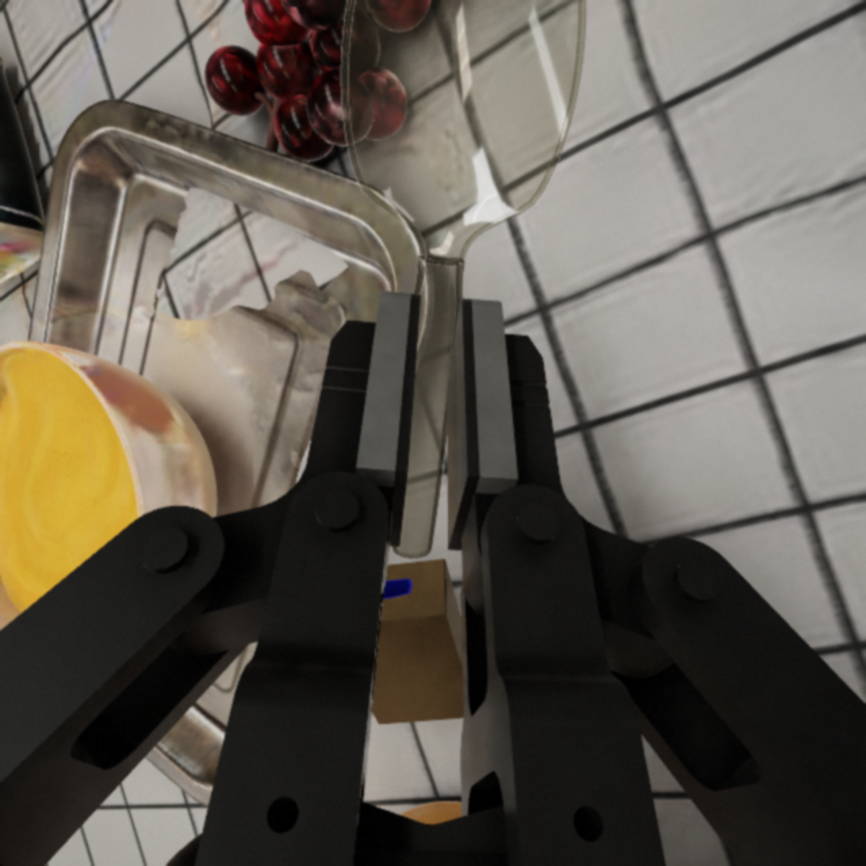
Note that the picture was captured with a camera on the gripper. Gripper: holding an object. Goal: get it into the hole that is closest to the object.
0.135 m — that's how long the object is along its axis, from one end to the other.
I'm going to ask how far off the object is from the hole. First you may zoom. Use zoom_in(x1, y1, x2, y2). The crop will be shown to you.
zoom_in(300, 470, 470, 640)
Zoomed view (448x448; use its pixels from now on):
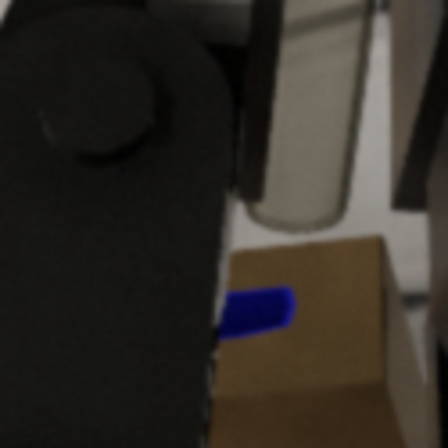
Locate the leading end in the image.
[293, 232]
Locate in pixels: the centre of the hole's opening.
[219, 316]
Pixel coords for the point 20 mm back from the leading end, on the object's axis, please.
[305, 107]
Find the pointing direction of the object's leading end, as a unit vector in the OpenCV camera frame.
[-0.08, 0.72, 0.69]
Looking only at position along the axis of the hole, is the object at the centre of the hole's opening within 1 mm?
Yes
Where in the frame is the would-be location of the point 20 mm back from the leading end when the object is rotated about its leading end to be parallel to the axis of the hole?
[248, 101]
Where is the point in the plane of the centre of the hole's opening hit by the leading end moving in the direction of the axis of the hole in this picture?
[294, 236]
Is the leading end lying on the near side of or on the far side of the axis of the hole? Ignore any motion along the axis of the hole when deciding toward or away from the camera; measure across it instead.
Far side
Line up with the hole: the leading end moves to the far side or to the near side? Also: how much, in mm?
5.5 mm to the near side
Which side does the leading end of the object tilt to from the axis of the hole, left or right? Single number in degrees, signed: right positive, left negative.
-13
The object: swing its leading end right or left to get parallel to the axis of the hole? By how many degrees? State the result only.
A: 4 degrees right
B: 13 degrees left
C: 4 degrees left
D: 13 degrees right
D
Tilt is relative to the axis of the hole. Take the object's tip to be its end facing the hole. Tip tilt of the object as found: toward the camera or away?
As found, the tip is tilted 8° away from the camera.
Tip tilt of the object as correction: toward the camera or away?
As correction, the tip should be tilted 8° toward the camera.
